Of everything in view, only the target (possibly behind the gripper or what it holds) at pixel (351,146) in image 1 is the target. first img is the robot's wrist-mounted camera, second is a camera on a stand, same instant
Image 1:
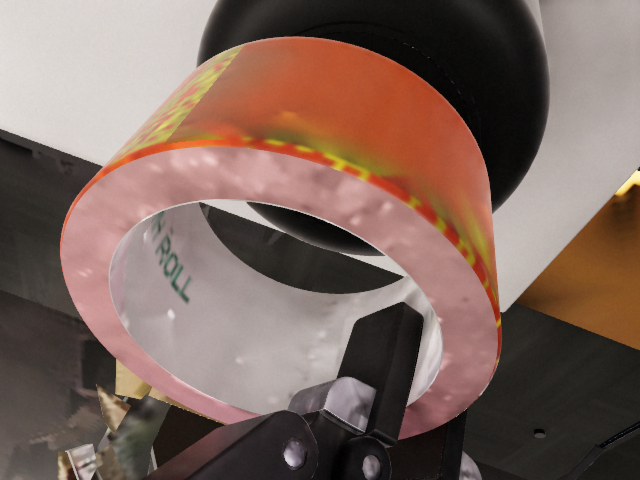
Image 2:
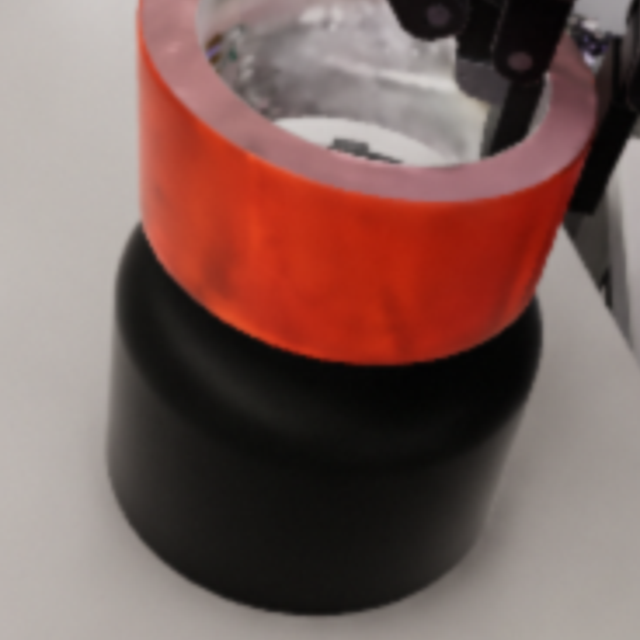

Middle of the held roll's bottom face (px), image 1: [315, 205]
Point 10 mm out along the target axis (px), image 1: [346, 163]
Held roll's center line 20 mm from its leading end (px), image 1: [299, 250]
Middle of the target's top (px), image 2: [345, 255]
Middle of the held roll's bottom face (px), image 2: [350, 215]
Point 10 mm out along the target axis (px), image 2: [351, 228]
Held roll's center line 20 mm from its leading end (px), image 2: [361, 151]
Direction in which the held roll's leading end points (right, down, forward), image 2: [-0.27, 0.61, 0.74]
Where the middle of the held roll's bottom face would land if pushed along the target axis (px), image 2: [338, 280]
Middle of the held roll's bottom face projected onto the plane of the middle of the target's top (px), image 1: [329, 162]
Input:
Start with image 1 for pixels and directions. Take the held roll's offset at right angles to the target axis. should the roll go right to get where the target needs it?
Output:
yes
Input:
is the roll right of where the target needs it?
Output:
no
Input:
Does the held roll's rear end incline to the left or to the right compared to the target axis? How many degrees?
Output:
0.1° right
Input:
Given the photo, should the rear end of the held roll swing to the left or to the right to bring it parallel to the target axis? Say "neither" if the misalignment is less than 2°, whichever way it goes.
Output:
neither
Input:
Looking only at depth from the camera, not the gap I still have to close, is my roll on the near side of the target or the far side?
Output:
It's on the far side.
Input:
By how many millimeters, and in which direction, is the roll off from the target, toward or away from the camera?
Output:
8.4 mm away from the camera
